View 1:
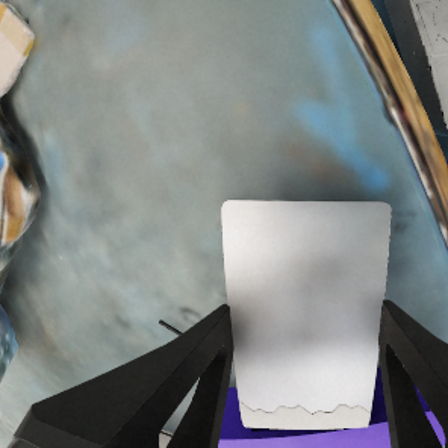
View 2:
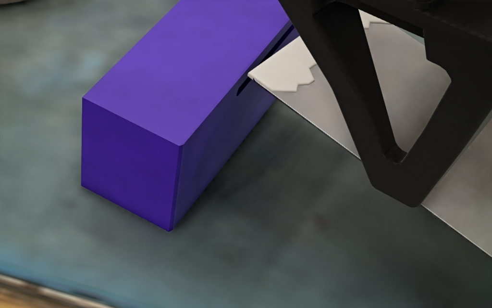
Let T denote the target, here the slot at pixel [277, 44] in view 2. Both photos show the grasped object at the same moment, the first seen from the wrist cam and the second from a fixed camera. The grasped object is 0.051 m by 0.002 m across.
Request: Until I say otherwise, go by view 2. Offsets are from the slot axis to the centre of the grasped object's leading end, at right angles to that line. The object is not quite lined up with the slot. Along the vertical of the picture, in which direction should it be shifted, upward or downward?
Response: Downward
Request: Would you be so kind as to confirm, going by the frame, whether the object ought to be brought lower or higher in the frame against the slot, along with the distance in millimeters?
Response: Lower, 5.8 mm
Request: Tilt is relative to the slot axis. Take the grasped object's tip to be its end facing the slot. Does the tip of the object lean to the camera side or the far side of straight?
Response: It leans to the far side, by 8°.
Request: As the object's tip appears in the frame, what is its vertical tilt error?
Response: Tip tilted up
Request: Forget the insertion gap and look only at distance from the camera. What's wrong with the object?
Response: Too close to the camera.
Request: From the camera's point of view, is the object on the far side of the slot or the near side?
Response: The near side
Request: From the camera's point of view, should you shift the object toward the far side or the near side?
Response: The far side
